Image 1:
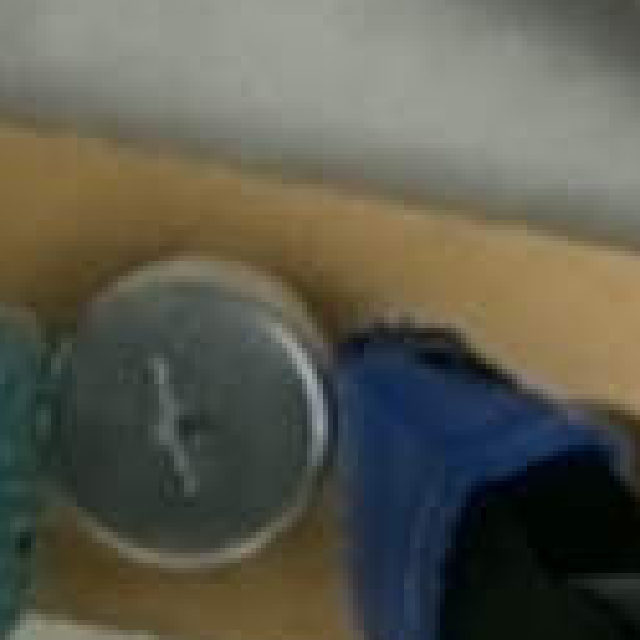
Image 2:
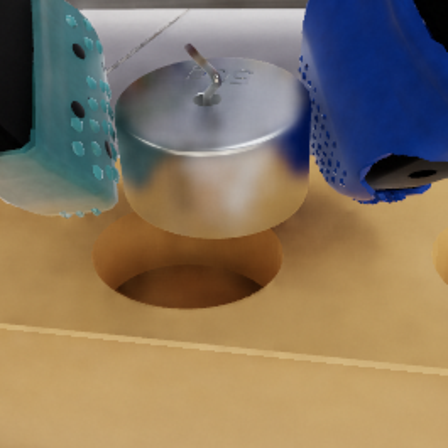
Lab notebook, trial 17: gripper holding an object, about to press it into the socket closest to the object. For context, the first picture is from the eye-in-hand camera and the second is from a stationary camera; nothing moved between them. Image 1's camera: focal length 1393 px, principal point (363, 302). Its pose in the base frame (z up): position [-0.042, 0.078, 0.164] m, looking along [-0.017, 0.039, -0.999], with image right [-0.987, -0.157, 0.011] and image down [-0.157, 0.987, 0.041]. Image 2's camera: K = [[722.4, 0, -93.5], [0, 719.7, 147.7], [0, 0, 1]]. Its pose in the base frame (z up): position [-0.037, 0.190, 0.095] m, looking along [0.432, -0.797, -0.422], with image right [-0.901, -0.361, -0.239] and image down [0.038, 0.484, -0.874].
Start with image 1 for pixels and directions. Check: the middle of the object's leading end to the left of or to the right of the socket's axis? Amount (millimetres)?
5.2 mm right

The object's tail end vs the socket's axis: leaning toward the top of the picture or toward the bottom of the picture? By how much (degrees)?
6 degrees down

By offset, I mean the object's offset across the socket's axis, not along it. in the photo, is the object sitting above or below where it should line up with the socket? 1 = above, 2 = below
1
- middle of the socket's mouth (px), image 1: (156, 444)
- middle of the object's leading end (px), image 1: (202, 388)
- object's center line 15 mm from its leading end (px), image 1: (183, 427)
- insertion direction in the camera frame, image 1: [-0.01, -0.04, 1.00]
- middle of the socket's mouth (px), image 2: (182, 250)
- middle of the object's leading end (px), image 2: (212, 185)
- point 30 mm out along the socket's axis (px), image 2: (164, 58)
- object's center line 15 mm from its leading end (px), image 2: (207, 97)
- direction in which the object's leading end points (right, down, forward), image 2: [0.26, 0.82, 0.52]
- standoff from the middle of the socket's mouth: 6.7 mm
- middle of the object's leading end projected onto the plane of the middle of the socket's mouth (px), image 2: (214, 223)
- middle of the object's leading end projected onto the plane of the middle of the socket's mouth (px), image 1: (209, 381)
